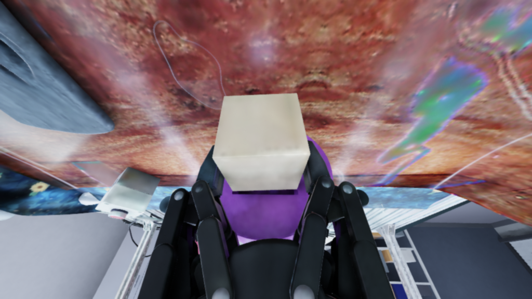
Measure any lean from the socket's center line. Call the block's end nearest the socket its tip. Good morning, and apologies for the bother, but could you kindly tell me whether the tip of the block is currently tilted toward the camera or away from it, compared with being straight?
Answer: Away

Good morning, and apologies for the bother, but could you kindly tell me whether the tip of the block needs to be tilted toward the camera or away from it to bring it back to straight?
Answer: Toward

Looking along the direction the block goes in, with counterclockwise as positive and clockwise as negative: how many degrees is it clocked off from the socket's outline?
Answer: 3°

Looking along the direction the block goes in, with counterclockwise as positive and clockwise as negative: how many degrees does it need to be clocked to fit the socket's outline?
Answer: -3°
